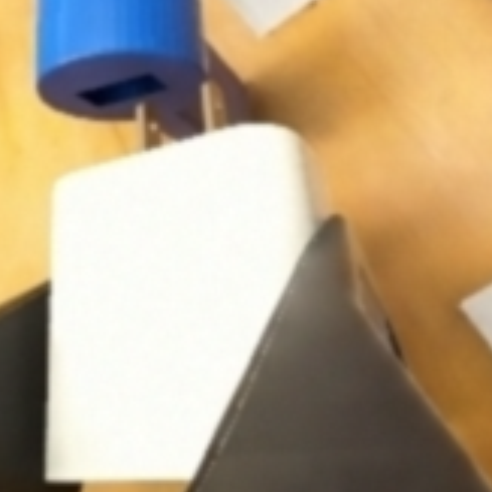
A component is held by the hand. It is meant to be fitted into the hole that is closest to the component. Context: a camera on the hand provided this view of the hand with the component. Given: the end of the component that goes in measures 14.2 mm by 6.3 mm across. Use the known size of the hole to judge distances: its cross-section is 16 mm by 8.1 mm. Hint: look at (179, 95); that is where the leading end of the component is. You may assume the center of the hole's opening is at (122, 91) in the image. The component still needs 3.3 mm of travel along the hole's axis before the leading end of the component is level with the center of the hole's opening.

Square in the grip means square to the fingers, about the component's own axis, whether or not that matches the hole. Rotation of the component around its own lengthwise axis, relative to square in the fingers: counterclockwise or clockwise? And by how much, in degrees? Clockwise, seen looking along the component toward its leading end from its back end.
1° counterclockwise

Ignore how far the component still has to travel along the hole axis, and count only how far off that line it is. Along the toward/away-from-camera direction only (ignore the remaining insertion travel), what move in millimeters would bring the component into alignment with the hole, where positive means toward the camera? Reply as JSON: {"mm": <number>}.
{"mm": -5}

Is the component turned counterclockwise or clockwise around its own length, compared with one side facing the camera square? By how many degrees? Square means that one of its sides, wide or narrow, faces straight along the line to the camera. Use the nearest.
25° counterclockwise

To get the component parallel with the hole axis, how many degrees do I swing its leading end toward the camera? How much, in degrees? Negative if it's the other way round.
7

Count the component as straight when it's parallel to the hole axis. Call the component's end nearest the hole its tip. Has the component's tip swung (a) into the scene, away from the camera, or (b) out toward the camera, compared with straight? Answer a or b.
a

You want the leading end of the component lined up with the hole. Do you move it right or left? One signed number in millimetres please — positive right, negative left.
-10

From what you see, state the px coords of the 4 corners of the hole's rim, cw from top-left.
(74, 93), (150, 73), (170, 88), (98, 107)

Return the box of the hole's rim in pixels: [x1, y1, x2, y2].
[74, 73, 170, 107]

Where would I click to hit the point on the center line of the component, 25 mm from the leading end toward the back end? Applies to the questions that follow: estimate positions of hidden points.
(190, 232)

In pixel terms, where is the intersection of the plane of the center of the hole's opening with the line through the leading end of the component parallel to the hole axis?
(178, 78)

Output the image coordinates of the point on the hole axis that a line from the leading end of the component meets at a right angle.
(123, 107)
